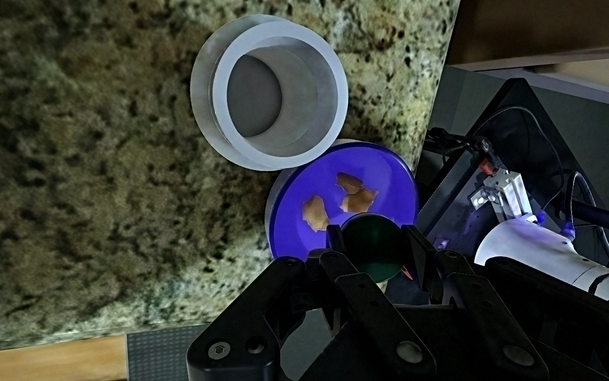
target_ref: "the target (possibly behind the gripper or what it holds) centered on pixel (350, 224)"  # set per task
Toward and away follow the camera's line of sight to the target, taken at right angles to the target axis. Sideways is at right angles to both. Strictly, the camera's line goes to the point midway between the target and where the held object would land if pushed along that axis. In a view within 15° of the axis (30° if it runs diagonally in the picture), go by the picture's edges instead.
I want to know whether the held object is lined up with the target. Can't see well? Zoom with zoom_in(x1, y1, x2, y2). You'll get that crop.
zoom_in(210, 60, 450, 300)
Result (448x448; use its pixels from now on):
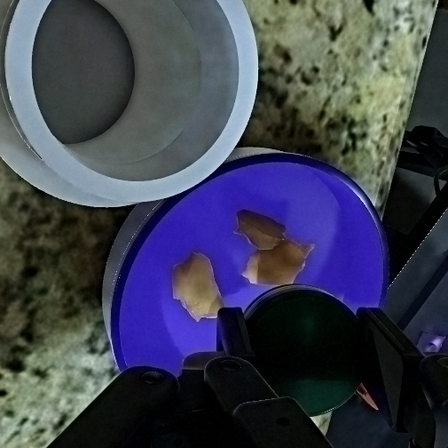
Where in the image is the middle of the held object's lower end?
(294, 343)
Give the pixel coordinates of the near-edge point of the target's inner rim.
(163, 215)
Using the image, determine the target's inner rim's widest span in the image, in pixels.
293 px
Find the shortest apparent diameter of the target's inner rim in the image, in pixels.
236 px
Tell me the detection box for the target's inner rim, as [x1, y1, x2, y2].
[119, 162, 383, 430]
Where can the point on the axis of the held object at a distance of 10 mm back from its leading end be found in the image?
(301, 351)
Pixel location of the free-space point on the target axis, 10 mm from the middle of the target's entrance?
(274, 319)
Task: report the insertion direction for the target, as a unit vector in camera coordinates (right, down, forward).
[-0.31, -0.31, 0.90]
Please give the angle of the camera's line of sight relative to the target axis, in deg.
38°
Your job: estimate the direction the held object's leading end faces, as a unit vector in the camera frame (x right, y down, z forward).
[0.02, -0.07, 1.00]
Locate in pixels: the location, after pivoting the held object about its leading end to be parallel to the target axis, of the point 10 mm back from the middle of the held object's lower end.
(311, 359)
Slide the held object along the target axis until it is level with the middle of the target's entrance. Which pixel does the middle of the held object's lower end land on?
(257, 308)
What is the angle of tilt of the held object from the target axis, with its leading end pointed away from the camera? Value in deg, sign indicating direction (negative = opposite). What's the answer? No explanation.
+24
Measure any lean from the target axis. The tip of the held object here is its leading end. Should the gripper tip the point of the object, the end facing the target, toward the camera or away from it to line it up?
Toward the camera
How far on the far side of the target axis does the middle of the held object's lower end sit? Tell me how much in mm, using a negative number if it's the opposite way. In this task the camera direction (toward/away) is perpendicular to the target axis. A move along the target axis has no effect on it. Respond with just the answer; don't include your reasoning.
-1
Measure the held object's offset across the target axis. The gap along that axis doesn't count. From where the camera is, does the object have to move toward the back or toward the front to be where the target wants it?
back
